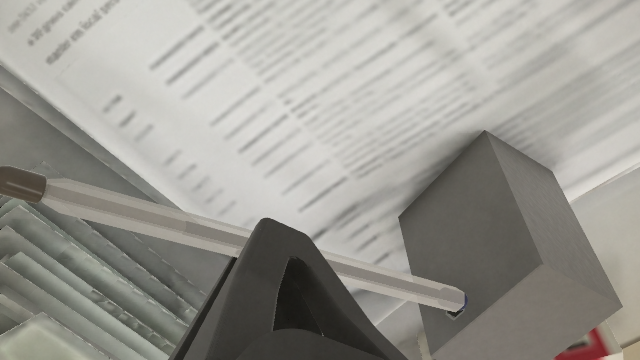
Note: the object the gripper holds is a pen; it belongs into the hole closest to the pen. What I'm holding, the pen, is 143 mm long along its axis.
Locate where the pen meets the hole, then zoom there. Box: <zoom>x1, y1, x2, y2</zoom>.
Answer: <zoom>400, 170, 590, 360</zoom>
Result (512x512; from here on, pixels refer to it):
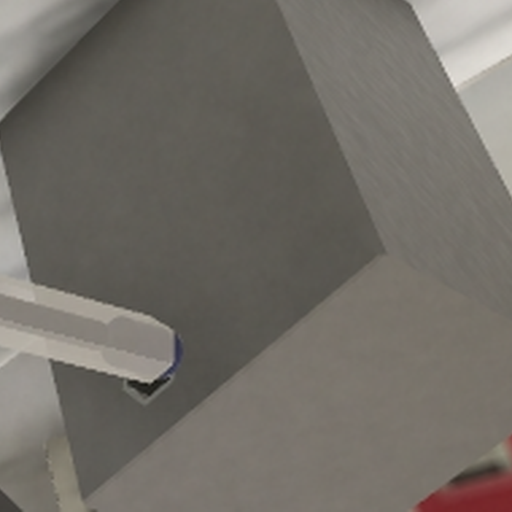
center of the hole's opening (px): (150, 365)
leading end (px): (164, 353)
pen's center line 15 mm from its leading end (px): (74, 329)
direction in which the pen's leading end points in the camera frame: [0.78, 0.27, 0.57]
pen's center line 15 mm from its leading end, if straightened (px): (67, 307)
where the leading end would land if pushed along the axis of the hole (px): (221, 380)
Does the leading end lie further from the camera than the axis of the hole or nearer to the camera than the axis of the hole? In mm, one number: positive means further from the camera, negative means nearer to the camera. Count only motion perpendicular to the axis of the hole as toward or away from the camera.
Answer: -13.2
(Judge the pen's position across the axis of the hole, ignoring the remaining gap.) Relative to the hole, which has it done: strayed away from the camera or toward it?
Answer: toward
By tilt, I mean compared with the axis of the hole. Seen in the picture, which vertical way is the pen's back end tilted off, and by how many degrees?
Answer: Down, 7°
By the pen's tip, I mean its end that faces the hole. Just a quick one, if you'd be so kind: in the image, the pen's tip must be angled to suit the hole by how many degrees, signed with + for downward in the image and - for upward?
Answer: +7°
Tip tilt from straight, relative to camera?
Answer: 10° away from the camera.
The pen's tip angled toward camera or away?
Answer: away
